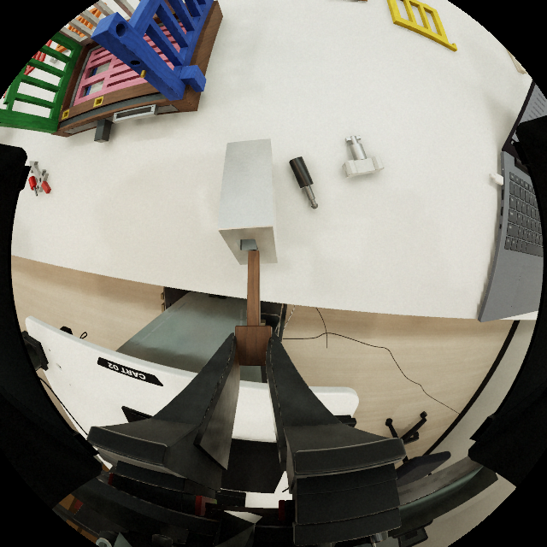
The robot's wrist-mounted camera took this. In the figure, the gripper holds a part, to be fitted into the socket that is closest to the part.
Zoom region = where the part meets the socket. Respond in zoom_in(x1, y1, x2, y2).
zoom_in(210, 230, 310, 330)
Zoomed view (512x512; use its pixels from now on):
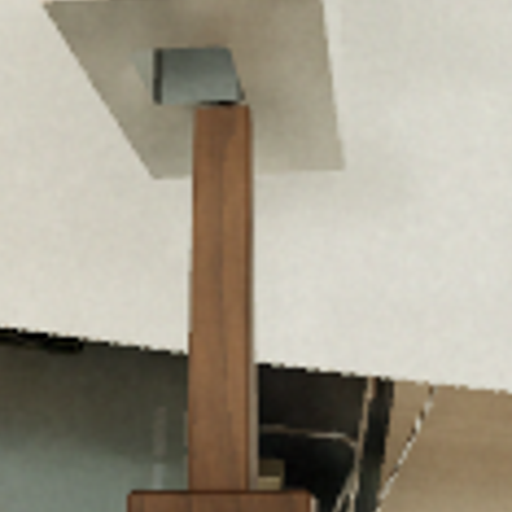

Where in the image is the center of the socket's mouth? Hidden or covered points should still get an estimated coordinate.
[189, 76]

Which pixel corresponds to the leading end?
[224, 113]

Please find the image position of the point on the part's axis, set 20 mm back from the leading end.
[223, 295]

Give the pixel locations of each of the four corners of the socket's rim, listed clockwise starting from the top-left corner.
[126, 51], [228, 45], [245, 99], [154, 104]

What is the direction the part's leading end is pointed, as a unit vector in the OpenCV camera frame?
[-0.02, -0.96, 0.27]

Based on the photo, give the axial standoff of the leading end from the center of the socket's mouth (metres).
0.0009

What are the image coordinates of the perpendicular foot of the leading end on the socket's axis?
[188, 85]

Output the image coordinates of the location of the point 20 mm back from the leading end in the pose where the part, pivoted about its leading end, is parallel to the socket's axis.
[225, 295]

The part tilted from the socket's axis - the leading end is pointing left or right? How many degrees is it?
1° right

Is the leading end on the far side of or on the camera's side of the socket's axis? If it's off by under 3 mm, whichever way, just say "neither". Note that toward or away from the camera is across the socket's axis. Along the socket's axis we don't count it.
far side
